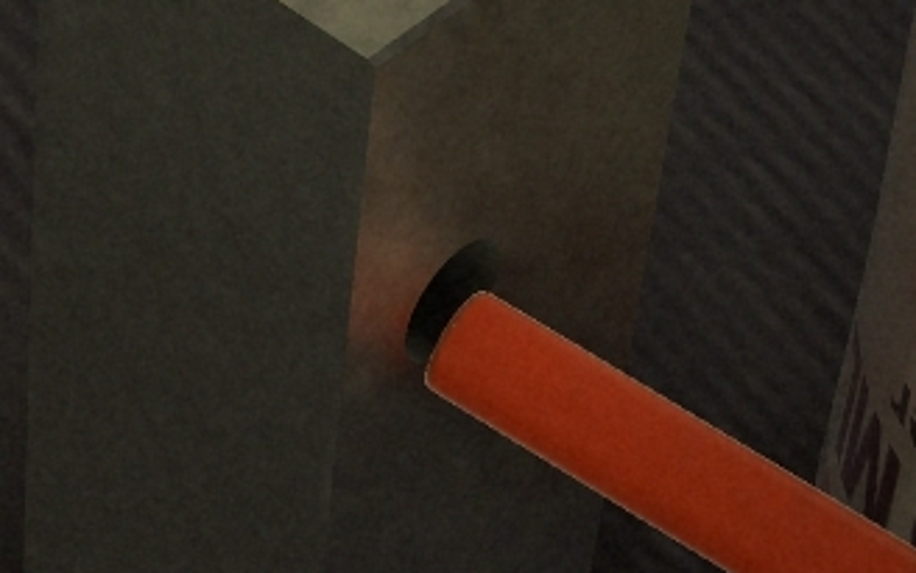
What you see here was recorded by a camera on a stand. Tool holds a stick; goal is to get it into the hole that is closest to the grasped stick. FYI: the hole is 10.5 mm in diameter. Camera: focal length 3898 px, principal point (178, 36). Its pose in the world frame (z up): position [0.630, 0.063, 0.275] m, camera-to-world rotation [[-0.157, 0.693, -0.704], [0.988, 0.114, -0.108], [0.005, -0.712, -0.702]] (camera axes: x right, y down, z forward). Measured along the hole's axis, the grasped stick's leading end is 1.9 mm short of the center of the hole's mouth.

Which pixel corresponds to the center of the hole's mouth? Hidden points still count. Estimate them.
(453, 300)
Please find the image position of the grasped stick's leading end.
(455, 338)
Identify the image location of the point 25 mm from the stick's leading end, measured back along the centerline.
(753, 518)
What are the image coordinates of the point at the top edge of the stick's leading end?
(485, 290)
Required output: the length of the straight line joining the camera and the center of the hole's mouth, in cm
28.3 cm
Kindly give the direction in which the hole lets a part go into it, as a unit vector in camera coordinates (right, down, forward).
[-0.72, -0.49, 0.49]
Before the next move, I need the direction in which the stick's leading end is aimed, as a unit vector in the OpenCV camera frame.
[-0.81, -0.47, 0.36]
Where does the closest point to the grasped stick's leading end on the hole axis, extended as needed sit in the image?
(472, 314)
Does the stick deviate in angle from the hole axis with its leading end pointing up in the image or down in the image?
down
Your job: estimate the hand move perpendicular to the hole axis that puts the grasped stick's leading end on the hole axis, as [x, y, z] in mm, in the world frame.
[-1.4, 1.0, 1.3]
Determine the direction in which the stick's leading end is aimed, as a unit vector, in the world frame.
[-0.45, -0.89, 0.08]
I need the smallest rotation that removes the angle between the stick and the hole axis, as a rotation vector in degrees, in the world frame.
[4, -3, -8]
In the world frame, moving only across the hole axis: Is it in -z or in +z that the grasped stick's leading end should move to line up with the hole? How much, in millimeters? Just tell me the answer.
+z, 1 mm
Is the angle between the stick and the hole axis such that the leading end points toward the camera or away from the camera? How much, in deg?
toward, 8°
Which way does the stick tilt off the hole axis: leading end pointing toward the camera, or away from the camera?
toward
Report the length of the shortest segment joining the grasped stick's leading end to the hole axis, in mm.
2 mm
